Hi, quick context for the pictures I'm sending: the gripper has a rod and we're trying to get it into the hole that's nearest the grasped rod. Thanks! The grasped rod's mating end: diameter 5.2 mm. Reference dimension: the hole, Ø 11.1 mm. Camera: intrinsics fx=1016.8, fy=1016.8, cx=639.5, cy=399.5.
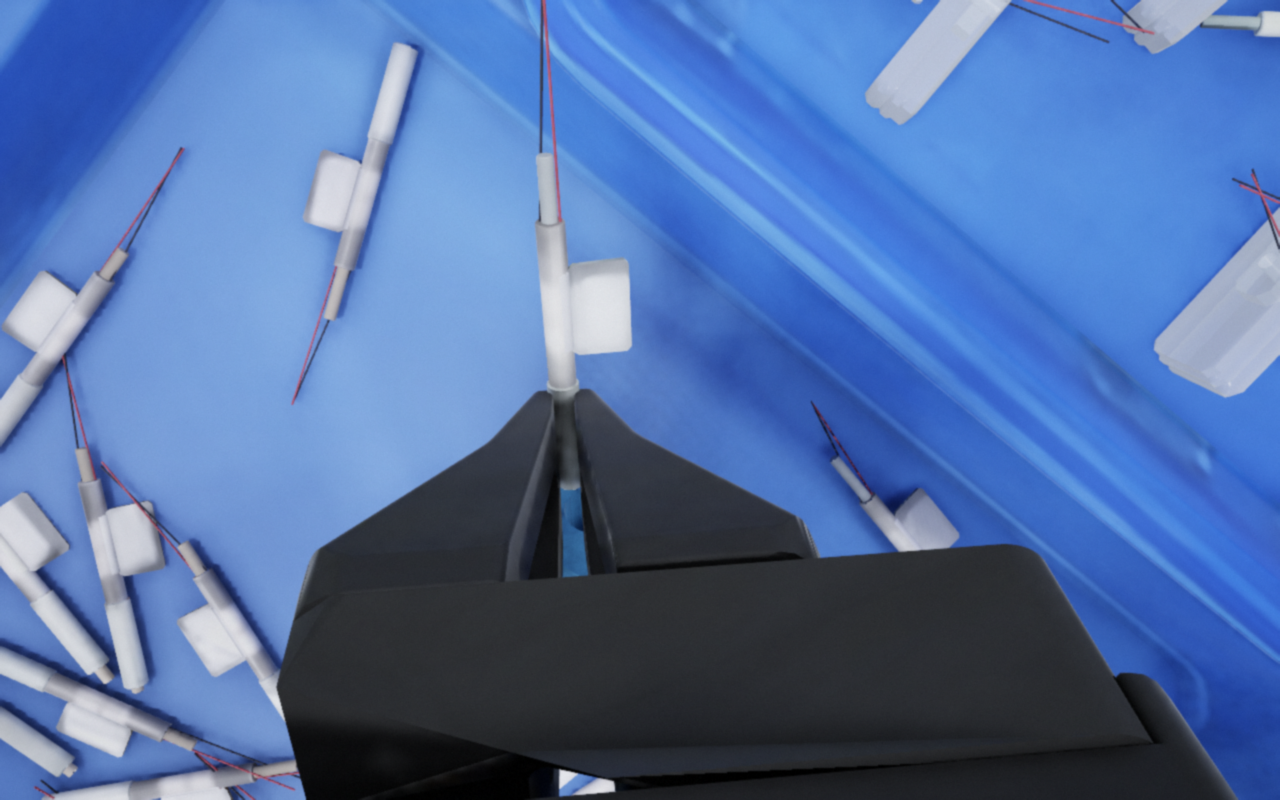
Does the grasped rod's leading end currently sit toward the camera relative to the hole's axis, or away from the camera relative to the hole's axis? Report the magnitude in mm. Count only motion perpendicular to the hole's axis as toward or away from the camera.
Toward, 3.4 mm

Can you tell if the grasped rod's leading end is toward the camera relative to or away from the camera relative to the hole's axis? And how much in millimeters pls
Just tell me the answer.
Toward, 3.4 mm

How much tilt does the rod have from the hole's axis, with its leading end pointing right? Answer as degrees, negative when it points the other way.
0

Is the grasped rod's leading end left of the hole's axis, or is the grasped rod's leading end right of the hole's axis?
Left

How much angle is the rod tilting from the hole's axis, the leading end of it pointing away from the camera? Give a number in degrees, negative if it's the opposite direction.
-13

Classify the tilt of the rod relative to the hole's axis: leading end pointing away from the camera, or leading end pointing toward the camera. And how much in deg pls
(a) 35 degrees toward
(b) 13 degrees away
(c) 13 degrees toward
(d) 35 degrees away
c

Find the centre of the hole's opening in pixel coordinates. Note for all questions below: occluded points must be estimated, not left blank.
(594, 508)

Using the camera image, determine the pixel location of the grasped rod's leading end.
(570, 482)

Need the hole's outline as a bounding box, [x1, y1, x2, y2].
[564, 485, 624, 532]

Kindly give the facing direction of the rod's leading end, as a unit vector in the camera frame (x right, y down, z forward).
[0.03, 0.85, 0.53]

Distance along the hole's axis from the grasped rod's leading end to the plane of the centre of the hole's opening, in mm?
11.8 mm

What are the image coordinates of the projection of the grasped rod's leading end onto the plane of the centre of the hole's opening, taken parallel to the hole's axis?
(574, 525)

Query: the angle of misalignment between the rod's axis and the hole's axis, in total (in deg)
13 degrees
